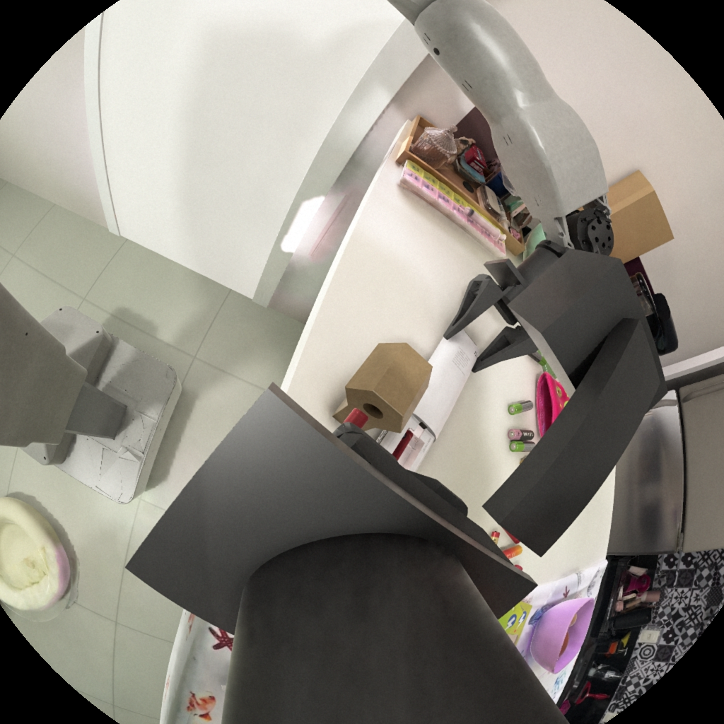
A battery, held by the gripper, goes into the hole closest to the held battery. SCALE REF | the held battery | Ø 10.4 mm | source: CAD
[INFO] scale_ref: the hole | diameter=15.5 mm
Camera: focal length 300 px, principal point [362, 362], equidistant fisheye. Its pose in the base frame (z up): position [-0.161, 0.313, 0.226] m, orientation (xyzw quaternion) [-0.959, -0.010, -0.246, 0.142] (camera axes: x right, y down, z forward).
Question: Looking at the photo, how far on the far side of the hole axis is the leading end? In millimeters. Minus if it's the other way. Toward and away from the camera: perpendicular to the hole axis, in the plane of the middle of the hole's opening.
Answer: -24
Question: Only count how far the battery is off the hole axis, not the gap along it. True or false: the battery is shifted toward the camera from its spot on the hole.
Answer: True
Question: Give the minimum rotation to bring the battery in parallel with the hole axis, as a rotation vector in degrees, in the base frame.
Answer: [-10, 9, -2]
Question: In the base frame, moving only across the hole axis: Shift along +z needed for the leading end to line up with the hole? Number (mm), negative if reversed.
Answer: -21
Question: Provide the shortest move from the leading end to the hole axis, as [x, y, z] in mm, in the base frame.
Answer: [9.4, -8.0, -20.7]
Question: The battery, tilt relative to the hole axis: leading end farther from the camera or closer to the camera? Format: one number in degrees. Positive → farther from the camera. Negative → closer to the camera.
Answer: -13
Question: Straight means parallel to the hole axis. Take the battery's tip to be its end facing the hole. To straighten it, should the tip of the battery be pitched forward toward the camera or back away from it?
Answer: The tip should be pitched back away from the camera.
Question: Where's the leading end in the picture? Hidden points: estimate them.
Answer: [362, 412]
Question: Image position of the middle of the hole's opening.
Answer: [373, 411]
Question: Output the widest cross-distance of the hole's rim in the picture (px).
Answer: 24
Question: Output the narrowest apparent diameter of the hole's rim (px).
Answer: 10
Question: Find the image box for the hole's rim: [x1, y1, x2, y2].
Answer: [363, 403, 383, 418]
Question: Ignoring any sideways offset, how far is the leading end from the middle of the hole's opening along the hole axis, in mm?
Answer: 15 mm
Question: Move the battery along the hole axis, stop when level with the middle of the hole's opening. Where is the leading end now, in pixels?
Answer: [376, 392]
